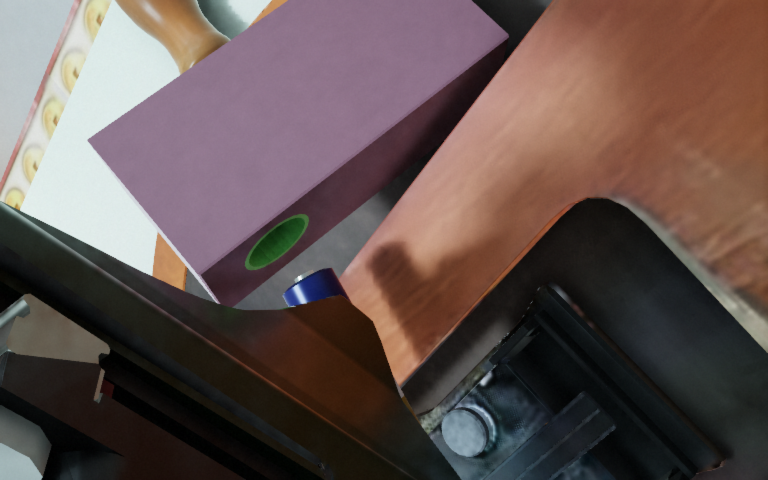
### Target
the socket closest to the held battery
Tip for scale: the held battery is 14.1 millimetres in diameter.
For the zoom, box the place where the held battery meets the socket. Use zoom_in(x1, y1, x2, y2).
zoom_in(210, 200, 350, 340)
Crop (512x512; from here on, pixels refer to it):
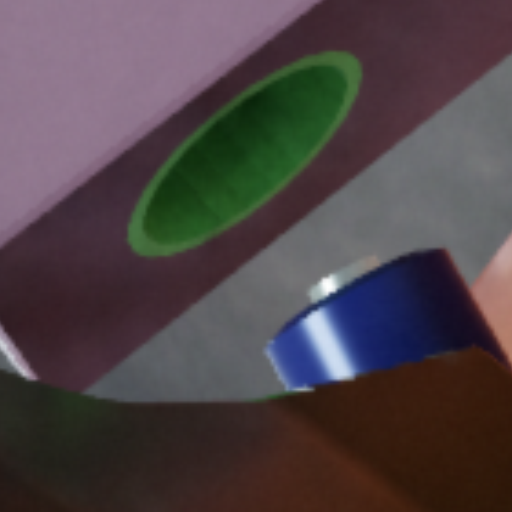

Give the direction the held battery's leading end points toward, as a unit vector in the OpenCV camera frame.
[-0.50, -0.86, 0.09]

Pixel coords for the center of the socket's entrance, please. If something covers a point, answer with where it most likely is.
(246, 155)

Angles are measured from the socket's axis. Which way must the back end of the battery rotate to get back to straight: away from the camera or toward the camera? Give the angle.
Toward the camera, 11°

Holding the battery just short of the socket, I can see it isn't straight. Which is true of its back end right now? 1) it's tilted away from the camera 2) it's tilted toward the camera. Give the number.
1

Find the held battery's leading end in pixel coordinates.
(341, 274)

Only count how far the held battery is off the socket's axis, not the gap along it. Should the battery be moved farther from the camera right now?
No

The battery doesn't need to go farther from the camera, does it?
No, it doesn't.

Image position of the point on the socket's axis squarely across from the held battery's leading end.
(320, 240)

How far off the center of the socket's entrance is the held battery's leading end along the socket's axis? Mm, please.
7.9 mm

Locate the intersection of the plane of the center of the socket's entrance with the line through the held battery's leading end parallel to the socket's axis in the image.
(270, 192)

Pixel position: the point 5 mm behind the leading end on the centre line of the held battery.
(377, 337)

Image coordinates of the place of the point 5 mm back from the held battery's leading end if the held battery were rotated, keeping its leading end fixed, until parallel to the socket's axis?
(387, 327)

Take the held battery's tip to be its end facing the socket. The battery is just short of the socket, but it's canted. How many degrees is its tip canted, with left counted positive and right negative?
-12°

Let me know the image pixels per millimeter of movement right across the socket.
15.1
